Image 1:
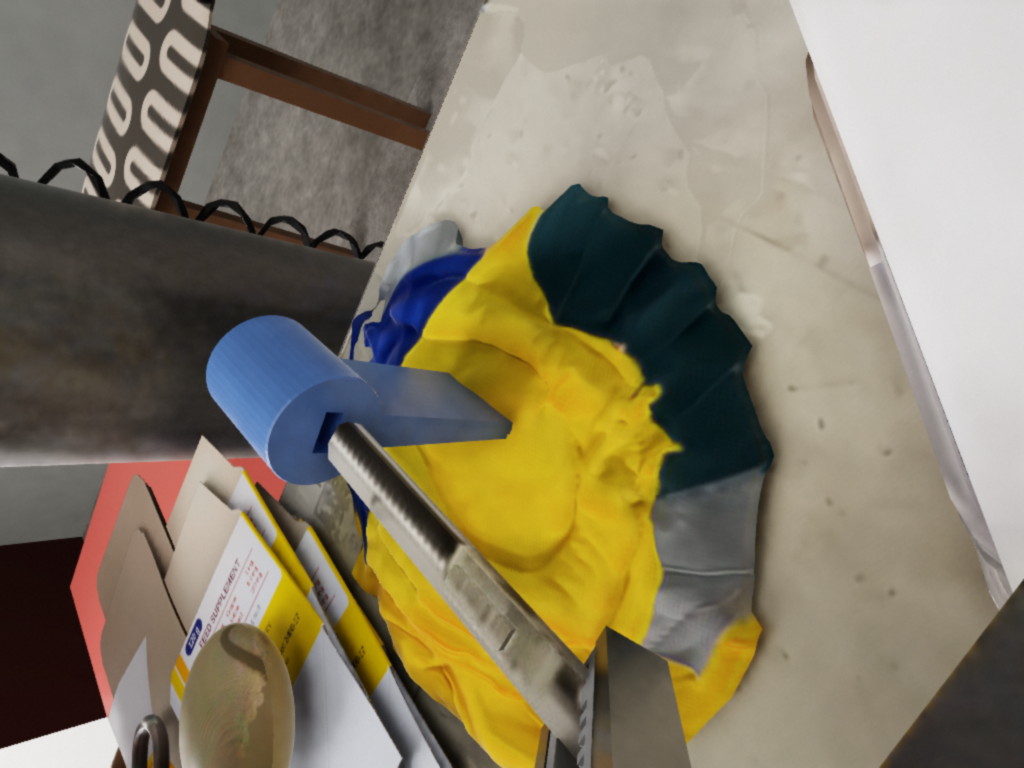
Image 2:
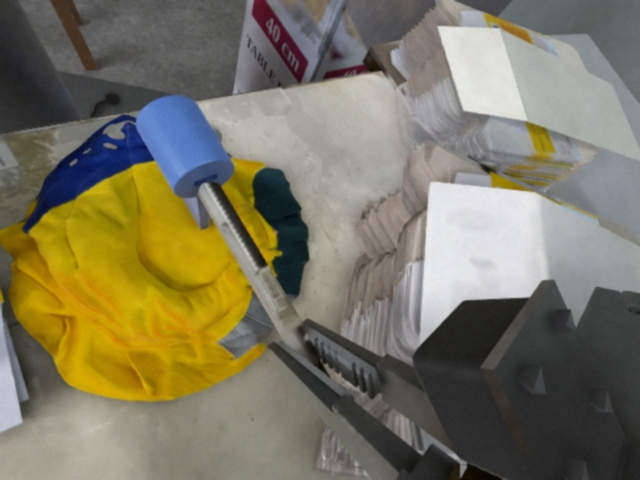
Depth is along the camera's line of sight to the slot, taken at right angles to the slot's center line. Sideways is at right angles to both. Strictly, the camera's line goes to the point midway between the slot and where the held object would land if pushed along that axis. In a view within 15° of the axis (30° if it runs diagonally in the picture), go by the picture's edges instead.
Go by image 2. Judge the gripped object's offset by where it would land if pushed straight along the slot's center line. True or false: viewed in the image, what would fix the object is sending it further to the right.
True
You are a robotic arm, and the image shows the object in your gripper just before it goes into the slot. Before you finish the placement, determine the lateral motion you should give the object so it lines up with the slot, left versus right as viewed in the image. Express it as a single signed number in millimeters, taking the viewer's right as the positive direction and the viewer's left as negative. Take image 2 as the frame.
+1.0 mm
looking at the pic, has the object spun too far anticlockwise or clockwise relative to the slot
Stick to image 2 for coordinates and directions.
clockwise
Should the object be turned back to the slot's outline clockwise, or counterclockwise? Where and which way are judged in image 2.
counterclockwise
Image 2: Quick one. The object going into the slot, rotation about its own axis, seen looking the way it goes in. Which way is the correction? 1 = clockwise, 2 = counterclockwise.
2
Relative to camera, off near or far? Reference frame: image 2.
Far
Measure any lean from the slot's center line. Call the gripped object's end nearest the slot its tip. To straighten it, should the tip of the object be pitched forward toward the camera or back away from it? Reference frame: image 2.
The tip should be pitched forward toward the camera.
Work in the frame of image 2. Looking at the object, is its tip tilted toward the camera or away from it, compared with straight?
away
